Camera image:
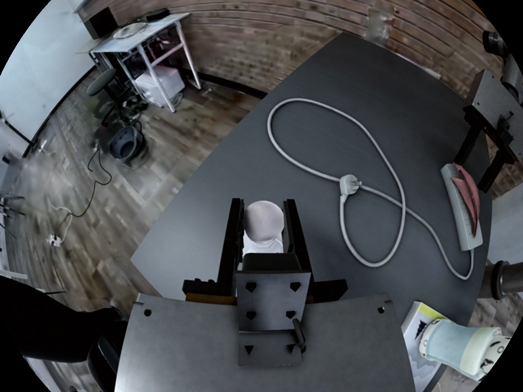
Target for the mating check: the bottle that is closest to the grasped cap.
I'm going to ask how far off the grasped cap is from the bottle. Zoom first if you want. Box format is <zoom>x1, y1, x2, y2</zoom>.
<zoom>220, 170, 320, 270</zoom>
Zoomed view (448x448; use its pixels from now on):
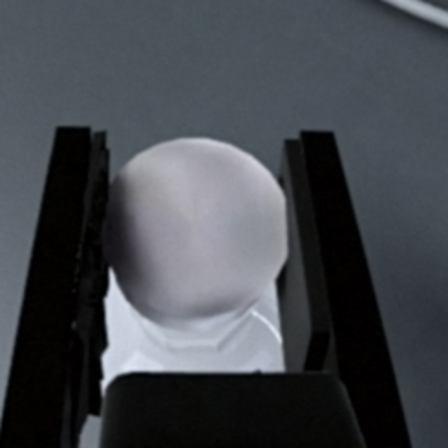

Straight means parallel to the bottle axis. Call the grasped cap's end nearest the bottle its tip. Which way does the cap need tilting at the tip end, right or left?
Right

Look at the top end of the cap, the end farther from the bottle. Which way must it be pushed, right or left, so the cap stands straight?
Left

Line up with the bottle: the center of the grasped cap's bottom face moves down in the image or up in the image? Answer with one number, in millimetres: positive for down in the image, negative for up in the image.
5.2

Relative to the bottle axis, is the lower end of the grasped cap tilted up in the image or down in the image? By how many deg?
Down, 6.9°

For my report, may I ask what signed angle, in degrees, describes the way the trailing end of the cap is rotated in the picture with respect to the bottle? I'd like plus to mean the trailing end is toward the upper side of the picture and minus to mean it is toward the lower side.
+6.9°
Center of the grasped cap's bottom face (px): (191, 254)
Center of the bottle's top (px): (190, 285)
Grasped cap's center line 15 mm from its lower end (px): (195, 227)
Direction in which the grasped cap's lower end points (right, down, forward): [-0.04, 0.47, 0.88]
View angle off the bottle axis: 11.0°
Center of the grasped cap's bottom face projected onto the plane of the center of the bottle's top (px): (192, 259)
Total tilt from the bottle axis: 9.3°
